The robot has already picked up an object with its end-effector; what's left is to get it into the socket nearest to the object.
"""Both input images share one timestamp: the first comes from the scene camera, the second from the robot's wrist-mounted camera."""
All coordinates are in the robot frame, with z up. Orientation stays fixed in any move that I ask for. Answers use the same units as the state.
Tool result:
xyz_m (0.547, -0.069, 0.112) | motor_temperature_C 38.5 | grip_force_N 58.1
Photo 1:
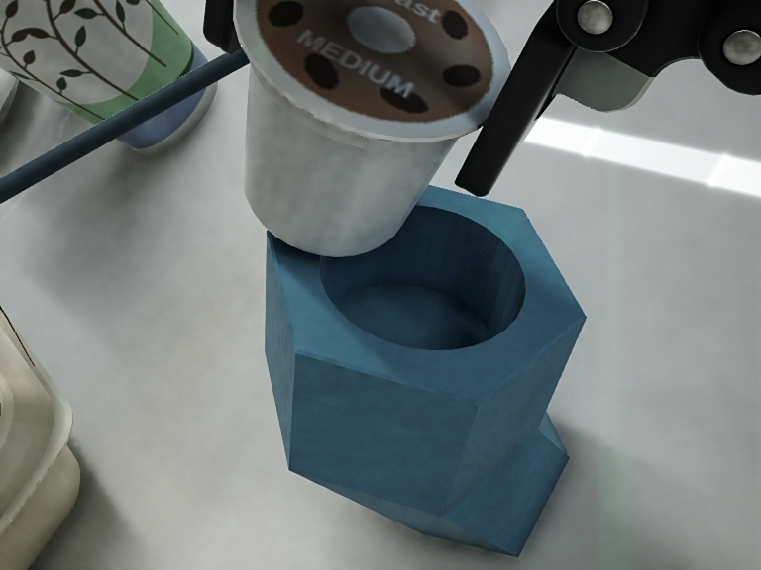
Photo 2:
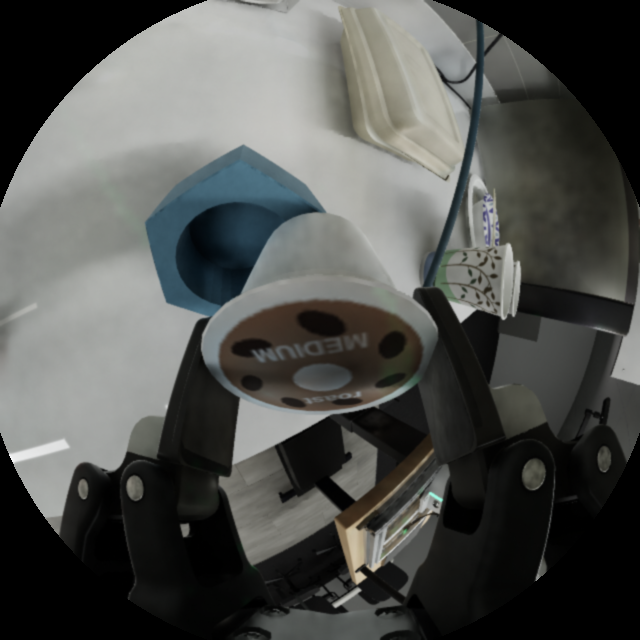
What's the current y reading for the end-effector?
-0.069 m
